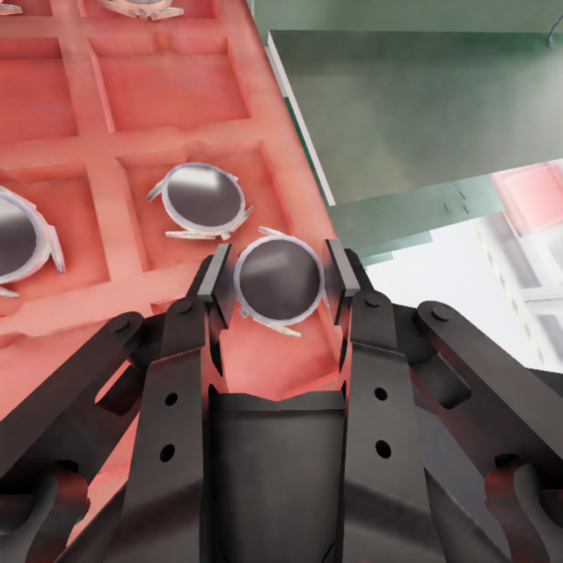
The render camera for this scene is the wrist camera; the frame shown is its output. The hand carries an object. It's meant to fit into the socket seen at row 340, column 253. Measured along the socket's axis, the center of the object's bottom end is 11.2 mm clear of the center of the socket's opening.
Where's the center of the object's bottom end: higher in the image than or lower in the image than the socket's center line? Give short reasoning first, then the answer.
Leading end at (278, 281), socket at (253, 340)
Gap along the axis ≈ 11.2 mm
Pushed straight in, it lands at (275, 285)
Its miss has a component of 55.4 px up in the image
Scale that way ≈ 1.75 px/mm
Offset = 55.4 / 1.75 = 31.7 mm
Final answer: higher
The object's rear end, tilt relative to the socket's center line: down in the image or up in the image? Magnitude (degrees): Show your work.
Leading end at (278, 281)
10 mm back along its center line: (280, 279)
If it were straight, that would be at (281, 277)
The difference has a component of 1.5 px down in the image
At about 1.97 px/mm, that's 1.5 / 1.97 = 0.8 mm
Its rear end leans asin(0.8 / 10) = 5° that way, so its leading end points up in the image
Final answer: 5 deg down
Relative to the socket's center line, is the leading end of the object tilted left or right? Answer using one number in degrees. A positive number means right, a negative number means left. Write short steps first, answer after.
Leading end at (278, 281)
10 mm back along its center line: (280, 279)
If it were straight, that would be at (281, 277)
The difference has a component of 0.8 px left
At about 1.99 px/mm, that's 0.8 / 1.99 = 0.4 mm
Its rear end leans asin(0.4 / 10) = 2° that way, so its leading end points right
Final answer: +2
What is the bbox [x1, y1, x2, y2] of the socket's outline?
[147, 252, 349, 456]
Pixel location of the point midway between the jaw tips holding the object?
(279, 261)
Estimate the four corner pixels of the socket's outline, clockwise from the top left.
(147, 295), (304, 252), (349, 381), (186, 456)
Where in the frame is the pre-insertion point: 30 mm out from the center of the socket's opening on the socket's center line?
(256, 346)
